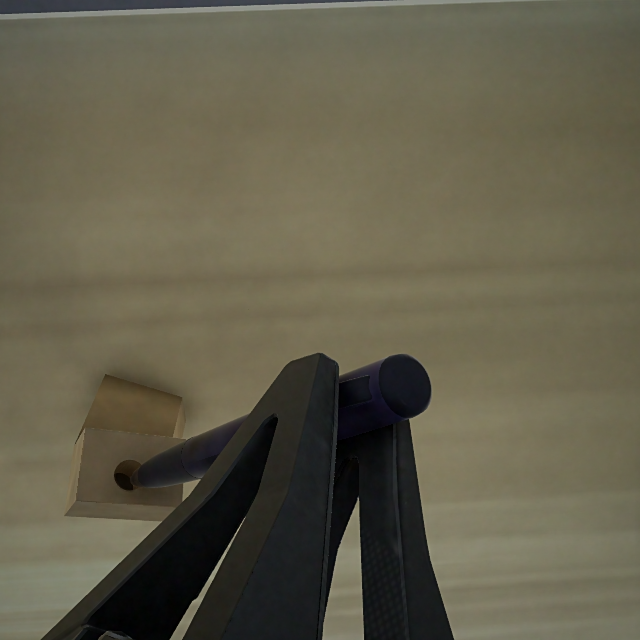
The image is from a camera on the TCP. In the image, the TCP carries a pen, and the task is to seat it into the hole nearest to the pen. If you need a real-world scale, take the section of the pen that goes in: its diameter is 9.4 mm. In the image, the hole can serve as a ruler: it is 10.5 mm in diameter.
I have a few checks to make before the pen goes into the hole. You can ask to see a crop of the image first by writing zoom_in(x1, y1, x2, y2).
zoom_in(110, 430, 210, 530)
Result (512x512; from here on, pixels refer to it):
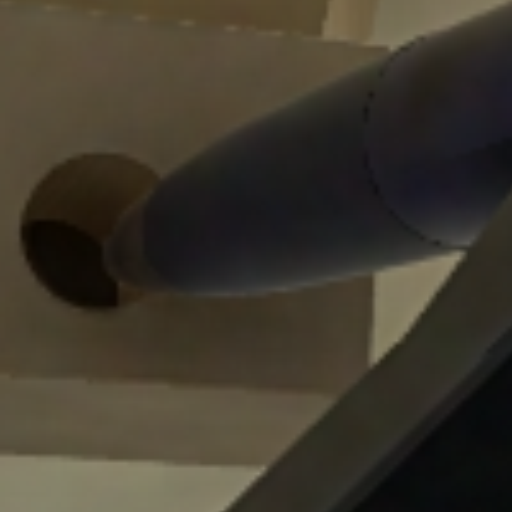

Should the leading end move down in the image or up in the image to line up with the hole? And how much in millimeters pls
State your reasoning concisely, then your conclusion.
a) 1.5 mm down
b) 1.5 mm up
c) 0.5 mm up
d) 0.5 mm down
Leading end at [129, 254], hole at [102, 230]
Gap along the axis ≈ 0.4 mm
Pushed straight in, it lands at [128, 256]
Its miss has a component of 21.9 px down in the image
Scale that way ≈ 15.04 px/mm
Offset = 21.9 / 15.04 = 1.5 mm
=> b

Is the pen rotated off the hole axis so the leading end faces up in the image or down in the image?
Up

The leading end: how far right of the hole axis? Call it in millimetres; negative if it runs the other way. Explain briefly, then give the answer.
Leading end at [129, 254], hole at [102, 230]
Gap along the axis ≈ 0.4 mm
Pushed straight in, it lands at [128, 256]
Its miss has a component of 29.6 px right
Scale that way ≈ 15.24 px/mm
Offset = 29.6 / 15.24 = 1.9 mm
=> 1.9

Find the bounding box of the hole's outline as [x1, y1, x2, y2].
[20, 152, 181, 310]

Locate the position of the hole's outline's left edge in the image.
[21, 219]

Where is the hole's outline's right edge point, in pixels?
[181, 241]

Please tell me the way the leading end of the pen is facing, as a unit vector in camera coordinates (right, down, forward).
[-0.60, 0.32, 0.73]

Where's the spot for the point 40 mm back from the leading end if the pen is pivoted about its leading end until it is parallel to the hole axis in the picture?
[305, 73]
